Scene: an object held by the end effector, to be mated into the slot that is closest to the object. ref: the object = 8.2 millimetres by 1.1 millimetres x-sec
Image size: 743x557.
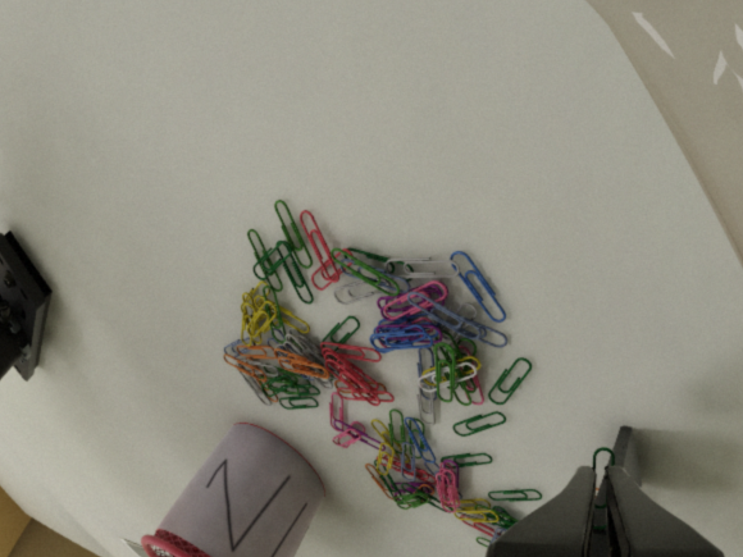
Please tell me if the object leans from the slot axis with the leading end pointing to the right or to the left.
Left
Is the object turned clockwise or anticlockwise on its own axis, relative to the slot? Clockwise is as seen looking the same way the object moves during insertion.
Anticlockwise
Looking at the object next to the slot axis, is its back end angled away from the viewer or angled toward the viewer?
Away
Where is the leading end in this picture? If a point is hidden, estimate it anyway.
[598, 529]
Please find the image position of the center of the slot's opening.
[596, 531]
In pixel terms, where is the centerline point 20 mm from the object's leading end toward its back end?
[601, 478]
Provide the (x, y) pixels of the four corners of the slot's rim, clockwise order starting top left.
[584, 527], [610, 529], [608, 535], [582, 532]
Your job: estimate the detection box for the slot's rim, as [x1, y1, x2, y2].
[582, 527, 610, 535]
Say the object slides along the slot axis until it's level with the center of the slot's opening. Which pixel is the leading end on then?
[599, 529]
